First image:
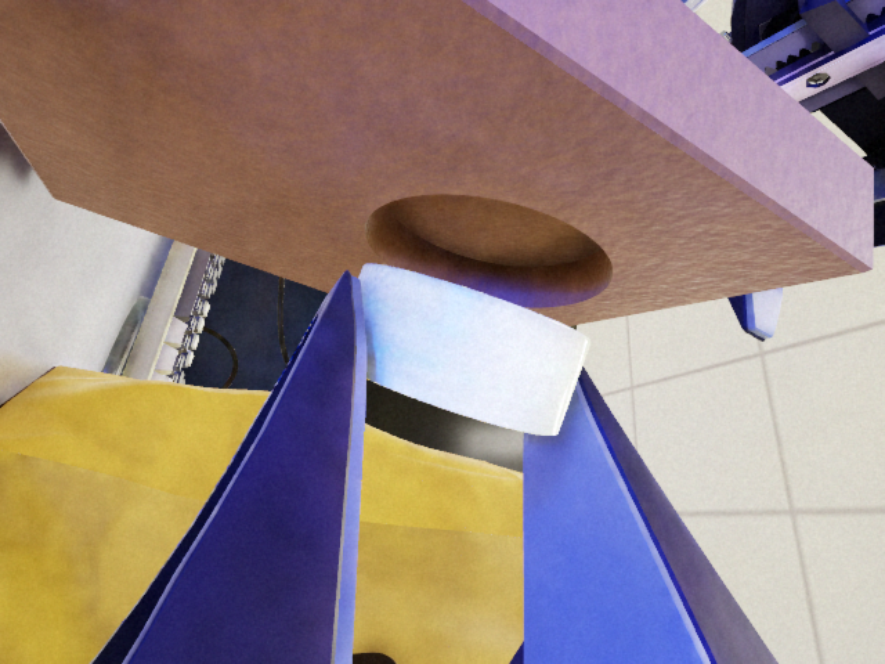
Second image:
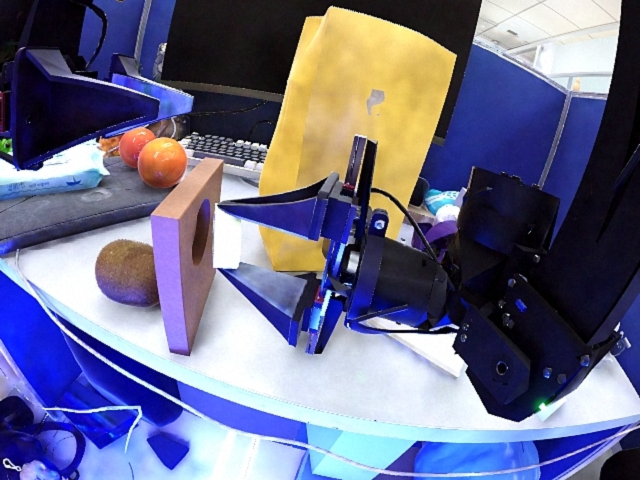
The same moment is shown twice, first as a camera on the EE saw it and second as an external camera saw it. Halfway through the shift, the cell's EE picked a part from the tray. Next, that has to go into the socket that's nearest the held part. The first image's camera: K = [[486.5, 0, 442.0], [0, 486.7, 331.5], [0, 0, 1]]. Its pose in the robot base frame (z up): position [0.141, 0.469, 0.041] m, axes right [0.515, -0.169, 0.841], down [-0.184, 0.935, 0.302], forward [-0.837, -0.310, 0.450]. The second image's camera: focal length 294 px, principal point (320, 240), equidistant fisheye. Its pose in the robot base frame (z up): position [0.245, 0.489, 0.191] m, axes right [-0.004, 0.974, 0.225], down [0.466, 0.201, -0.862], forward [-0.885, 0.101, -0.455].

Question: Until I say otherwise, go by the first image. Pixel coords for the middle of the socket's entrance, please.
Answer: (484, 263)

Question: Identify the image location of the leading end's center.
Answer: (475, 304)

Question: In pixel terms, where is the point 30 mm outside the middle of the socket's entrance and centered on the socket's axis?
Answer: (452, 414)

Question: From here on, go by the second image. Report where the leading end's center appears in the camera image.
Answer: (213, 235)

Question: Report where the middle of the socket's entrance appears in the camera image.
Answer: (201, 232)

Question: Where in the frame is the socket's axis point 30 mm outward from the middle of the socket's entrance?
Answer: (242, 239)

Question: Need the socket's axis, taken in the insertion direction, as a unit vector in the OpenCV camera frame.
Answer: [-0.97, -0.16, -0.18]

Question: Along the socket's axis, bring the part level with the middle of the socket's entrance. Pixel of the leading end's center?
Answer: (201, 233)

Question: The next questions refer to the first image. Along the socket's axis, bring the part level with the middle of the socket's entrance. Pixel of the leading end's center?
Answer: (484, 262)

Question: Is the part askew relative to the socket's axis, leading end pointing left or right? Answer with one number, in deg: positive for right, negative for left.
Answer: 7

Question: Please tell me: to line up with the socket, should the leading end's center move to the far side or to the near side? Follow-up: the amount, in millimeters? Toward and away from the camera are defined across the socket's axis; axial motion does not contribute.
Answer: Far side, 0.7 mm

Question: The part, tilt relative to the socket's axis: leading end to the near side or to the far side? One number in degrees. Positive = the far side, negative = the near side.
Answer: -12
